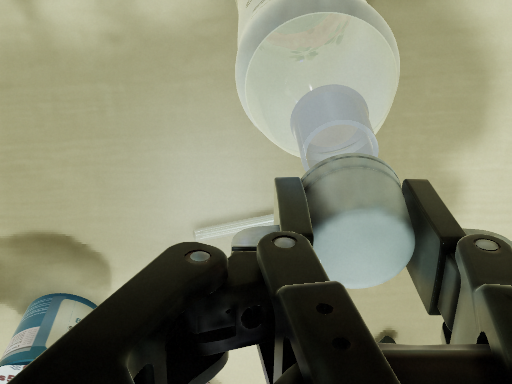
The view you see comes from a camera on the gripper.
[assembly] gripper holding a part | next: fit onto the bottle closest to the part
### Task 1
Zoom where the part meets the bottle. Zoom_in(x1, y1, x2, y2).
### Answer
zoom_in(240, 50, 470, 280)
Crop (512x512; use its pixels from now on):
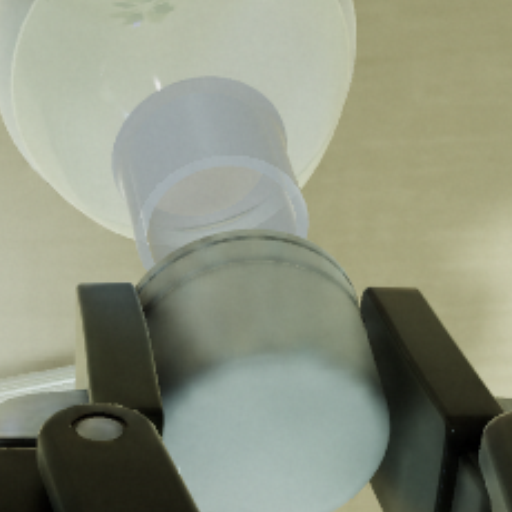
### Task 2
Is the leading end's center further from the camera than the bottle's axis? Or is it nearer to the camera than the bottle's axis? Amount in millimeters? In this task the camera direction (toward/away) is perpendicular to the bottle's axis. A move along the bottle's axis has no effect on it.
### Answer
2.9 mm further
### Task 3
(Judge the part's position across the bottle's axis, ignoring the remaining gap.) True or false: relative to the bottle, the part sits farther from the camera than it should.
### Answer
True
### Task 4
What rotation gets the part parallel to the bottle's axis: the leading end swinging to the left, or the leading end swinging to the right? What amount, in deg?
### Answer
2° left
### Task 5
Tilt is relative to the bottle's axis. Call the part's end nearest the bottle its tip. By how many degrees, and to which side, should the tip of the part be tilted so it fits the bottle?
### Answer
2° to the left
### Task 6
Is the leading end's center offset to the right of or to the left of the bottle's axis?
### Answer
left
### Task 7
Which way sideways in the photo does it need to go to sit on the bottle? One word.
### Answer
right
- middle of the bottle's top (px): x=222, y=232
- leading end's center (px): x=237, y=325
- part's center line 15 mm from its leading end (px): x=253, y=397
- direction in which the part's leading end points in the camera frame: [-0.01, -0.59, 0.81]
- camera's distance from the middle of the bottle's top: 18.7 cm
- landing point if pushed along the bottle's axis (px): x=217, y=251
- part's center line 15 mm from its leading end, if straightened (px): x=256, y=395
